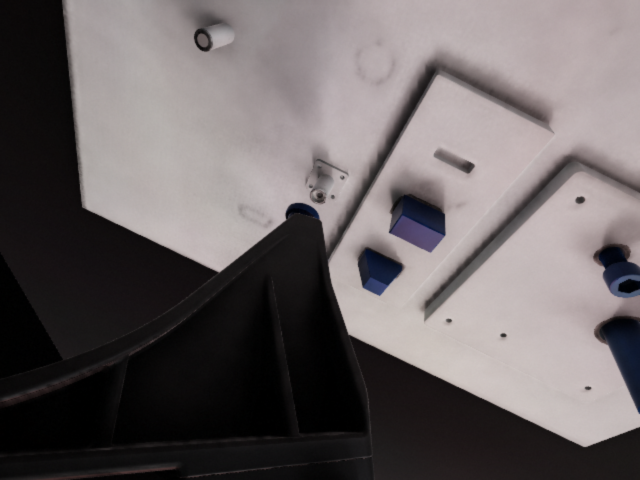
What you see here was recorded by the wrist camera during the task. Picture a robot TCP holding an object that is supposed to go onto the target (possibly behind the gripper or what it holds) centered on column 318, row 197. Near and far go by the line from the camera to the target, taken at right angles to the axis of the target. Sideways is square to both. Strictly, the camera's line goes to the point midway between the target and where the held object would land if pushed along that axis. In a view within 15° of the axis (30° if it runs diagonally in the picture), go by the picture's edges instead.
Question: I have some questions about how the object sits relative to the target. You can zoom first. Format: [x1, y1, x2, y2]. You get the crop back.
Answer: [250, 170, 350, 270]
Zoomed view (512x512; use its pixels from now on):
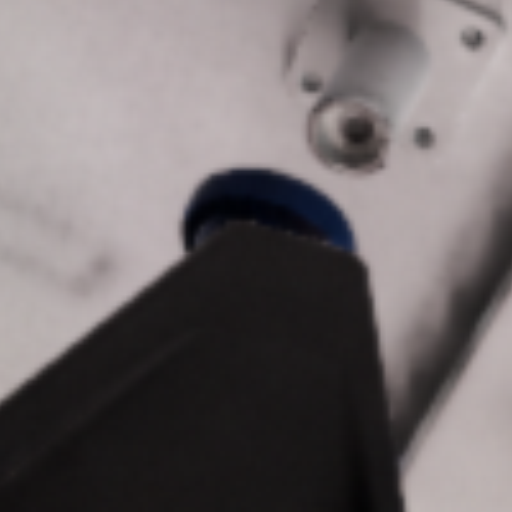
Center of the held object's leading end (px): (274, 225)
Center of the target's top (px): (348, 138)
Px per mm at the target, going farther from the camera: 9.3
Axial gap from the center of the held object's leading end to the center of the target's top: 18.4 mm
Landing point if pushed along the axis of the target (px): (333, 117)
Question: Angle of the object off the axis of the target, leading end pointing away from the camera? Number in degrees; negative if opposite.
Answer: -15
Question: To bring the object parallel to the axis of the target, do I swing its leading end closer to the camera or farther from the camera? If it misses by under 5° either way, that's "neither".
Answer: Farther
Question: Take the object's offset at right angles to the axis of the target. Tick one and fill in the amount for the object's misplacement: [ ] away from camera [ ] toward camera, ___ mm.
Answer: Toward camera, 1.2 mm
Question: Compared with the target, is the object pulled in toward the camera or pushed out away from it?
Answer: Pulled in
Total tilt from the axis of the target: 16°
